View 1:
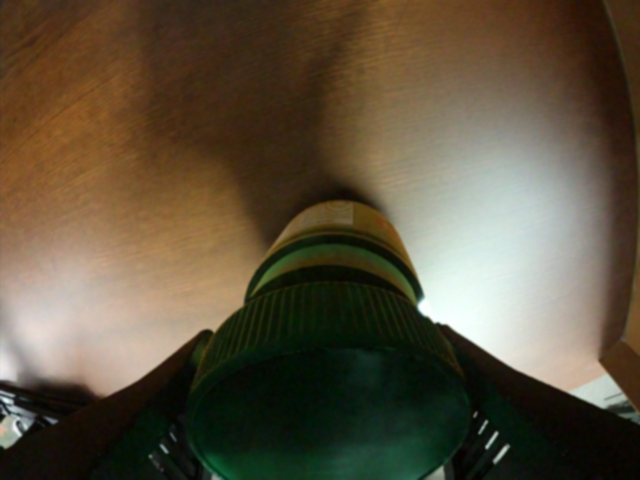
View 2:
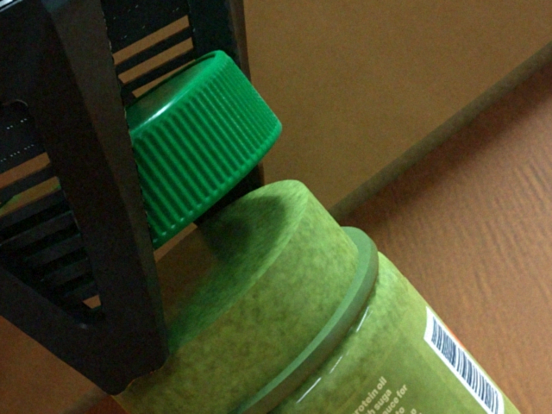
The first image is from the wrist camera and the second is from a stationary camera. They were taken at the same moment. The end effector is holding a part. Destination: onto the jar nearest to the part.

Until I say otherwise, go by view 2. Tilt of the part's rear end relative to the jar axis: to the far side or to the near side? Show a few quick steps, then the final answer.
If it were straight, the part would be seen about 75° from end-on
It's seen about 82° from end-on
Its rear end leans 82 - 75 = 7° to the far side, so its leading end points to the near side
Final answer: far side
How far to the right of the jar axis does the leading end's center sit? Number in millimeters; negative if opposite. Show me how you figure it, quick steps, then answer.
Leading end at (151,221), jar at (196,276)
Gap along the axis ≈ 15.4 mm
Pushed straight on, it lands at (199,274)
Its miss has a component of 3.7 px right
Scale that way ≈ 4.76 px/mm
Offset = 3.7 / 4.76 = 0.8 mm
Final answer: 0.8
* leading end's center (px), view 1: (326,392)
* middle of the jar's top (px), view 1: (330,355)
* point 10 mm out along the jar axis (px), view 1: (327,377)
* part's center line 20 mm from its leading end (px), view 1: (331,453)
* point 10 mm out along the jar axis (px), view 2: (165,242)
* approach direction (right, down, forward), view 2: [0.62, 0.72, 0.30]
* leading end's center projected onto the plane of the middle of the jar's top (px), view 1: (331,357)
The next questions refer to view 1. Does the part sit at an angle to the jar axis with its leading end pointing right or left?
left
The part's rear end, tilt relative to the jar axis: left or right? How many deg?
right, 8°
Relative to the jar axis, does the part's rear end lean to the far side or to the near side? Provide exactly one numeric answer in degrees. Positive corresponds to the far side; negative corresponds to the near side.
0
